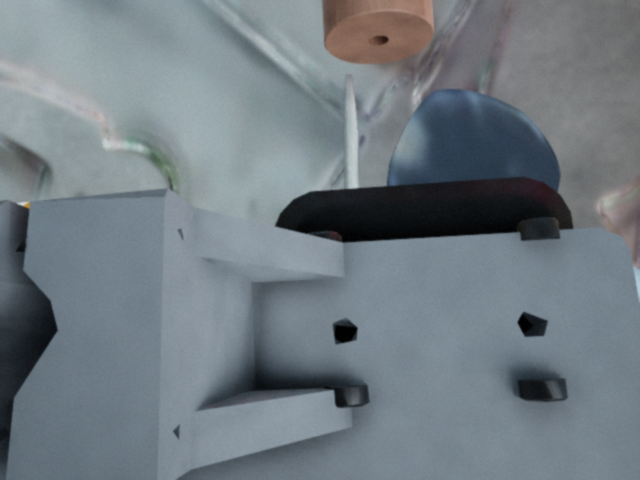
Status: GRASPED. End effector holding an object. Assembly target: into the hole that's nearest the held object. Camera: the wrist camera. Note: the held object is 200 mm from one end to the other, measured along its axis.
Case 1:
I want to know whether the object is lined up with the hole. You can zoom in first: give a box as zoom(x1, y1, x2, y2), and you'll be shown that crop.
zoom(270, 30, 430, 190)
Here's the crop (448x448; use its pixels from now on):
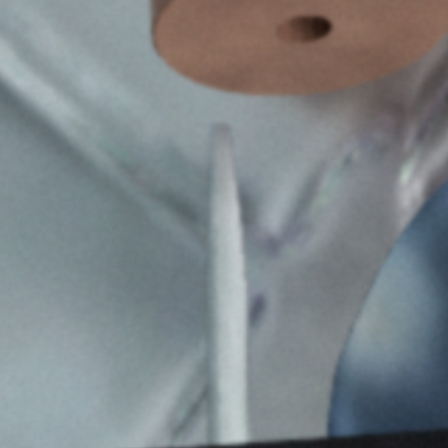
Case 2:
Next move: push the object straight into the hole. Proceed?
No. Tilt the object's rear end 4.3 degrees farther from the camera, pivoting on its leading end. Shift the object 12 mm right and 8 mm closer to the camera. Then guide it straight in.
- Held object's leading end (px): [219, 127]
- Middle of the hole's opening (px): [303, 29]
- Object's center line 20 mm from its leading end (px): [224, 262]
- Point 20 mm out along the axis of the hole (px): [312, 173]
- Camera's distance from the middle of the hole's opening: 20.3 cm
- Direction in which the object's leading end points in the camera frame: [-0.02, -0.99, 0.16]
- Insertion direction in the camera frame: [-0.04, -0.99, 0.09]
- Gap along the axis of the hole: 9 mm
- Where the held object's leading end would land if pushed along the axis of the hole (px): [216, 64]
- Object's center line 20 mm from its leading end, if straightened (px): [227, 266]
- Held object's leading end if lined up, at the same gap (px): [307, 95]
